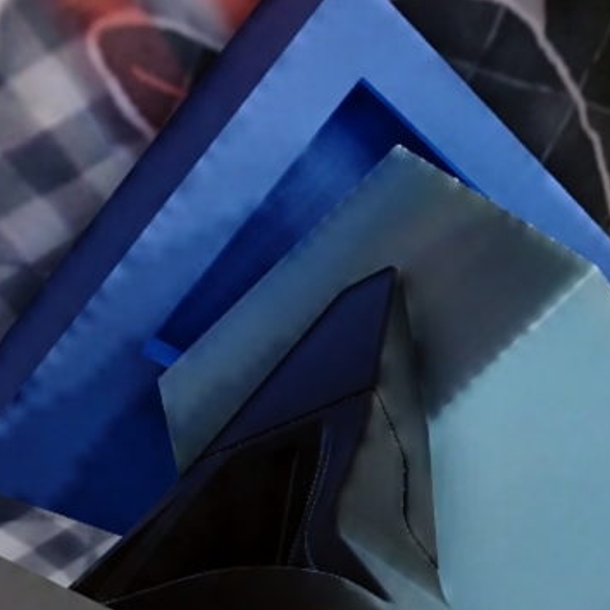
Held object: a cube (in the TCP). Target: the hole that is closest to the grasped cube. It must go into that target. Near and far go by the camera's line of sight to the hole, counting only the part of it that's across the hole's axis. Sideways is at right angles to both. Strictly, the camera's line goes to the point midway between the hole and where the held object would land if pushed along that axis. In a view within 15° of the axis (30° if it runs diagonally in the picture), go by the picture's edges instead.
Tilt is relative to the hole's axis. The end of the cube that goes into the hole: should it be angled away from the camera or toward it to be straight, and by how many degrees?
Toward the camera, 4°
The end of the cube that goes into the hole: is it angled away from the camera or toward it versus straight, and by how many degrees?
Away from the camera, 4°
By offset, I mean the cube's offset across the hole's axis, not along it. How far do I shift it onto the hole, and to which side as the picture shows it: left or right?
4.8 mm to the right
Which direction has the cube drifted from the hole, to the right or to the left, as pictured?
It has drifted to the left.
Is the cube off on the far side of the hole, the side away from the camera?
Yes
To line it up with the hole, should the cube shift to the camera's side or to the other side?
the camera's side
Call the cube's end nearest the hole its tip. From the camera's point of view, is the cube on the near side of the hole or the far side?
The far side.
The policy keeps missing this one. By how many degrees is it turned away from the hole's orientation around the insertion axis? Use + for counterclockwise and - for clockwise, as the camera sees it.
-7°
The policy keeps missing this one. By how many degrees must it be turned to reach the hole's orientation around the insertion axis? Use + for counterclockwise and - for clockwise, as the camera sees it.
7°
